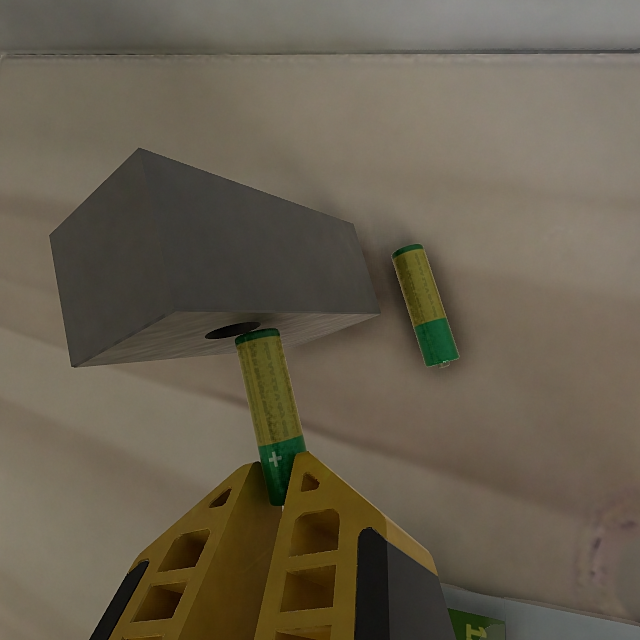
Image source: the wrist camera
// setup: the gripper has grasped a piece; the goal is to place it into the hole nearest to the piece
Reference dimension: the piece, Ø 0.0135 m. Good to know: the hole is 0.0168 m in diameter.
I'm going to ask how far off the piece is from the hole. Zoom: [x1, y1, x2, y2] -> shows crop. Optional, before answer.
[120, 190, 390, 460]
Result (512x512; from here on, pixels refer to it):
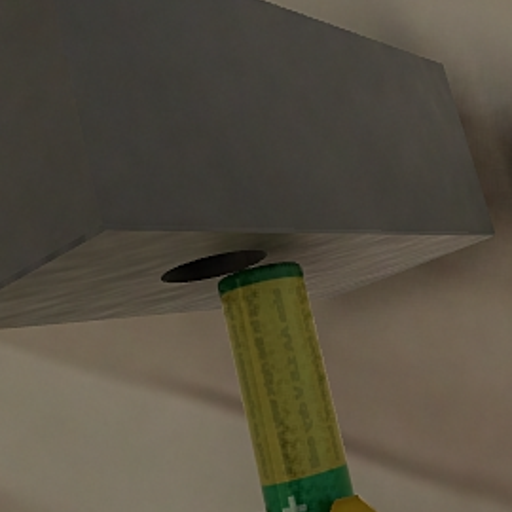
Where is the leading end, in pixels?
[258, 269]
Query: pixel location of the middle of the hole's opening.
[214, 267]
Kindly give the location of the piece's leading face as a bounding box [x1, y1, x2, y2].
[215, 257, 299, 280]
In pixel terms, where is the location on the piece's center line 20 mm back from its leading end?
[286, 393]
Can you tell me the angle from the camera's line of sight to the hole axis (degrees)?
78
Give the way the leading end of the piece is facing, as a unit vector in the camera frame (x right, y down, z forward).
[-0.24, -0.96, 0.16]
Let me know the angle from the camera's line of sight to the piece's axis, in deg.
80
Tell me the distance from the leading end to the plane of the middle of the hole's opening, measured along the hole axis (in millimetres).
2.0
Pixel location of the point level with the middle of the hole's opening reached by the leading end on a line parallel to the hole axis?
[255, 257]
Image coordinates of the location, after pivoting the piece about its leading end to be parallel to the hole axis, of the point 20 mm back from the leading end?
[289, 392]
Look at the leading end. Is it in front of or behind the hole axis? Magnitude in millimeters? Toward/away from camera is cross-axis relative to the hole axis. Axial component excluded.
0.0 mm
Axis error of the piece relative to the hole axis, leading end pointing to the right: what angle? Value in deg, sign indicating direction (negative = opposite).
1
